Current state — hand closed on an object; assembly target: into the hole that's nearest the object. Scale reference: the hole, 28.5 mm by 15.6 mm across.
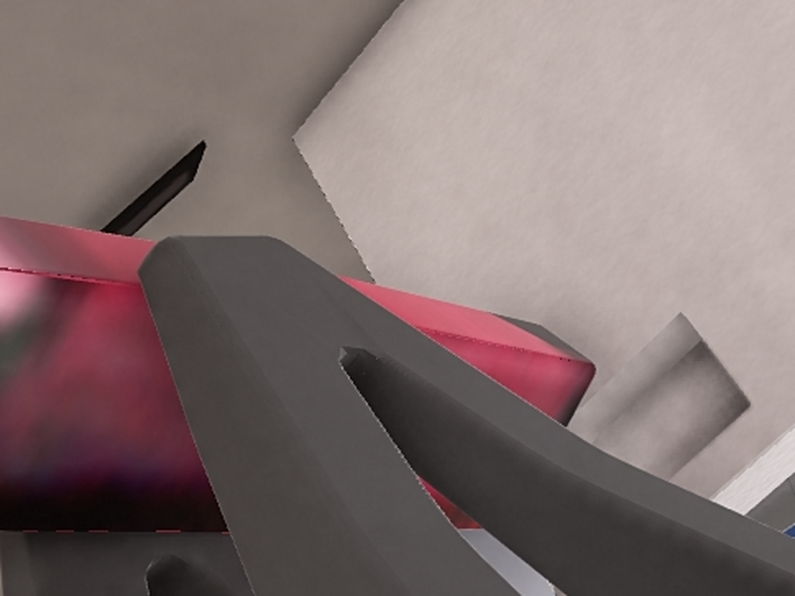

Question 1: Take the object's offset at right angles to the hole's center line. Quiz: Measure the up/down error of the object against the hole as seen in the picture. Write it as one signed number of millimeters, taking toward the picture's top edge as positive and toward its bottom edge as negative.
-1 mm

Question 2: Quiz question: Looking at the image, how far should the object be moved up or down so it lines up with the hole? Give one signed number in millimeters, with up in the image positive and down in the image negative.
+1 mm

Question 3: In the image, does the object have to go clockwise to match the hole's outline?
Yes.

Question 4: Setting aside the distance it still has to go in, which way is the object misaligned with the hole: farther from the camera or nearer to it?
Farther

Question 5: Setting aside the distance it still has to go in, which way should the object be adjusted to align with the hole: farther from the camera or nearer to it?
Nearer

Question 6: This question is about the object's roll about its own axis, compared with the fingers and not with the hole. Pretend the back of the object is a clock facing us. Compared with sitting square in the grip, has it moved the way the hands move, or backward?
It has moved backward, 18°.
